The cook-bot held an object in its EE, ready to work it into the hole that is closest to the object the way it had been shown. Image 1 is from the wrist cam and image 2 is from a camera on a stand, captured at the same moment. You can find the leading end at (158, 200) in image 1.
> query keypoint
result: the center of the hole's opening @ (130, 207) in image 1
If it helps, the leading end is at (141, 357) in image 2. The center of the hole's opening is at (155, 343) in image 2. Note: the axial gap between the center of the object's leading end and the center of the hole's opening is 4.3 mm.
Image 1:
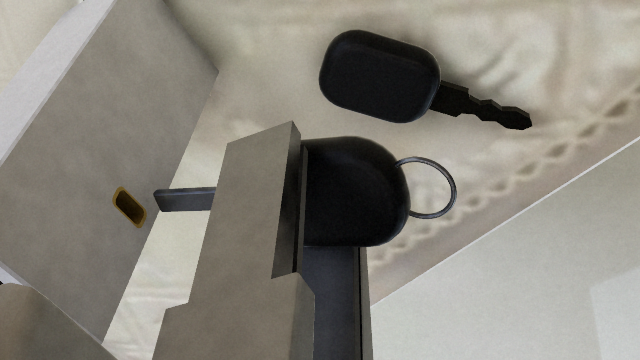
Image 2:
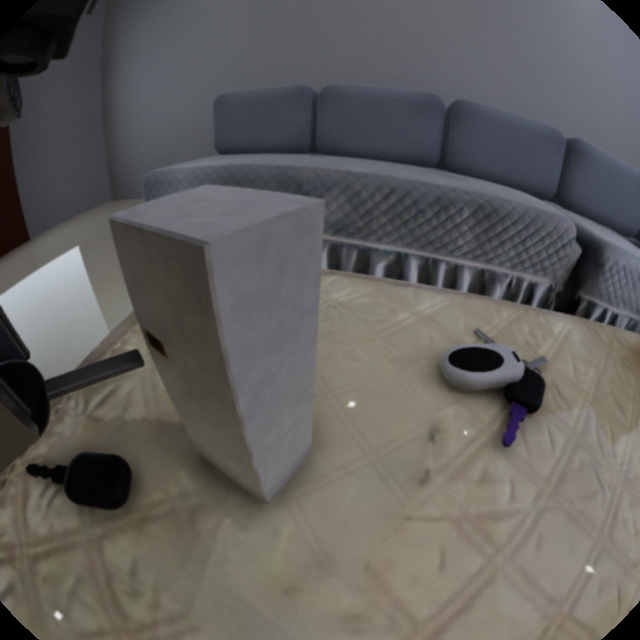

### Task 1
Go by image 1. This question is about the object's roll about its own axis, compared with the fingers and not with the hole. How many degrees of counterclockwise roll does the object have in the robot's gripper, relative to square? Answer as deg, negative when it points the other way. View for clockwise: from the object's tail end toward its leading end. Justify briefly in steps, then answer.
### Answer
Across its leading end, its midline runs from (153, 190) to (162, 210)
Square in the fingers, that would run from (151, 192) to (164, 208)
So it's rolled about 15° clockwise
Answer: -15
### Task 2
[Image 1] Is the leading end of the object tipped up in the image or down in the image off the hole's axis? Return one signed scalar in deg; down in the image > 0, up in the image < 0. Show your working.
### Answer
Leading end at (158, 200)
50 mm back along its center line: (336, 192)
If it were straight, that would be at (326, 133)
The difference has a component of 58.3 px down in the image
At about 4.59 px/mm, that's 58.3 / 4.59 = 12.7 mm
Its tail end leans asin(12.7 / 50) = 15° that way, so its leading end points up in the image
Answer: -15
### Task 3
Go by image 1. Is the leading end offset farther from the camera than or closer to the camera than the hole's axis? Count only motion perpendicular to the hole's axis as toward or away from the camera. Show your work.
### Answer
Image 1: leading end at (158, 200), hole at (130, 207)
Image 2: leading end at (141, 357), hole at (155, 343)
Let g be the gap along the axis, d the offset away from image 1's camera, and s the offset downward in image 1
s ≈ 1.1 mm
In image 1 it looks 6.9 mm out along the axis: 0.75 g + 0.66 d = 6.9
In image 2 it looks 5.6 mm out along the axis: 0.96 g + 0.26 d + 0.09 s = 5.6
Solving: g = 4.2 mm, d = 5.7 mm
Answer: Farther
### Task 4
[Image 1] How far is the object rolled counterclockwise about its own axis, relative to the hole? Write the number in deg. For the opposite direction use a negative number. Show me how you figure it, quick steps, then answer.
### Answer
Across its leading end, its midline runs from (153, 190) to (162, 210)
Matched to the hole, that would run from (152, 192) to (164, 209)
So it's rolled about 13° clockwise
Answer: -13
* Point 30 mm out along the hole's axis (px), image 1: (224, 169)
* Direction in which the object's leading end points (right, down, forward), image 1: [-0.88, 0.05, 0.47]
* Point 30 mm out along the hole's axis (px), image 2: (67, 407)
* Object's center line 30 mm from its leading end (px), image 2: (46, 390)
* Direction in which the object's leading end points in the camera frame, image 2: [0.66, -0.26, 0.71]
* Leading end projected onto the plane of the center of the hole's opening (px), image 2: (152, 349)
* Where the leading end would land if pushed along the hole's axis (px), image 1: (145, 205)
